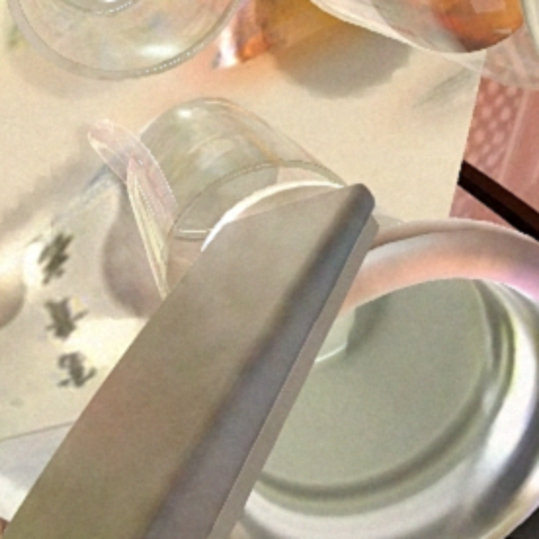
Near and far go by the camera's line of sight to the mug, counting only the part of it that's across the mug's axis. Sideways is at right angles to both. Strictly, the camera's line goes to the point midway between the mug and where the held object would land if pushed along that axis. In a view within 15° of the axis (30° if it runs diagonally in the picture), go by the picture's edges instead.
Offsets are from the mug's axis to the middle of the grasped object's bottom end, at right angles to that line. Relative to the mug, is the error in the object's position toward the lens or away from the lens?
Toward the lens
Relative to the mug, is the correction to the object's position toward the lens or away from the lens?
Away from the lens
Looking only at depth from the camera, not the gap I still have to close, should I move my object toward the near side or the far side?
Toward the far side.
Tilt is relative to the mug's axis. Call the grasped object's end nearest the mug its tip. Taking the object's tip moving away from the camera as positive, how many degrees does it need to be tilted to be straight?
-14°
